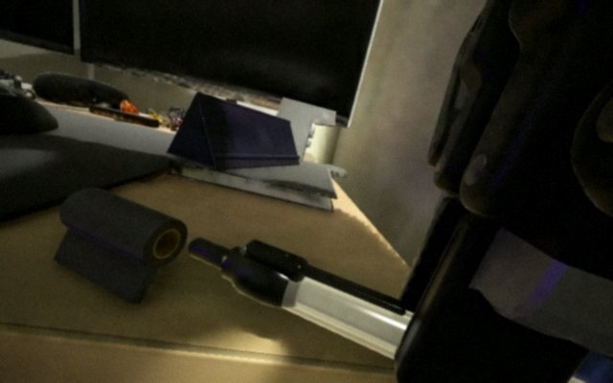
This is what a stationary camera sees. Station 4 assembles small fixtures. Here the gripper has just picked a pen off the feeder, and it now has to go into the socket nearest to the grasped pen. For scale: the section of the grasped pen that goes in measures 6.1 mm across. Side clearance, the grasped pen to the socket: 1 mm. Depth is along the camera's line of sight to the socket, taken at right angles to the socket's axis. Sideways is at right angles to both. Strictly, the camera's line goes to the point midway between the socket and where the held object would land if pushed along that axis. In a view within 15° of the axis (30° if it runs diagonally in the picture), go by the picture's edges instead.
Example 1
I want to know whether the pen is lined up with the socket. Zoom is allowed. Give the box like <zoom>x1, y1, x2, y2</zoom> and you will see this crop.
<zoom>120, 190, 280, 350</zoom>
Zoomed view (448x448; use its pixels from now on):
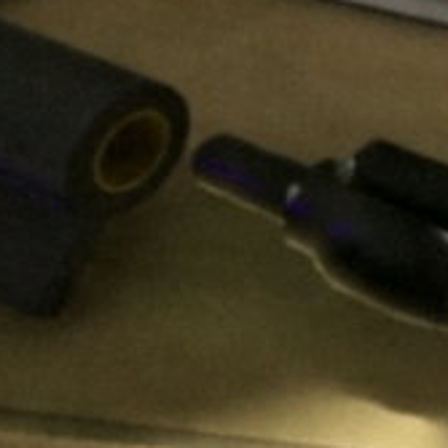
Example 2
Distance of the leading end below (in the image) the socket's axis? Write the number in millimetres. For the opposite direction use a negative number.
-2.5
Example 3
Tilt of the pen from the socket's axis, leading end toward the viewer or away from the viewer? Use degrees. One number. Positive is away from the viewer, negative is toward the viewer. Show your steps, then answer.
Leading end at [205, 154]
20 mm back along its center line: [363, 222]
If it were straight, that would be at [364, 221]
The difference has a component of 0.0 px toward the viewer
At about 3.67 px/mm, that's 0.0 / 3.67 = 0.0 mm
Its tail end leans asin(0.0 / 20) = 0° that way
Final answer: 0
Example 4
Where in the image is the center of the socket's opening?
[133, 150]
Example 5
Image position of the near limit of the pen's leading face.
[190, 146]
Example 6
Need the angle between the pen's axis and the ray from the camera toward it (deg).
55°
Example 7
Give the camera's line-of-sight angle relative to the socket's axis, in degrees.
50°
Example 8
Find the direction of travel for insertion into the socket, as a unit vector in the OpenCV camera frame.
[-0.92, -0.28, 0.26]
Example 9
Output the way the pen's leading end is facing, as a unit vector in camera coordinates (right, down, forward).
[-0.92, -0.28, 0.27]
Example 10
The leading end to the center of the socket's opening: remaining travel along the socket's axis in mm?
7.5 mm
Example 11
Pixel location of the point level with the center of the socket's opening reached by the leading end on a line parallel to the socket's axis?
[152, 131]
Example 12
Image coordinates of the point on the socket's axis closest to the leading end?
[188, 174]
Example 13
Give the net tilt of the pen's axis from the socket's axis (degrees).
0°
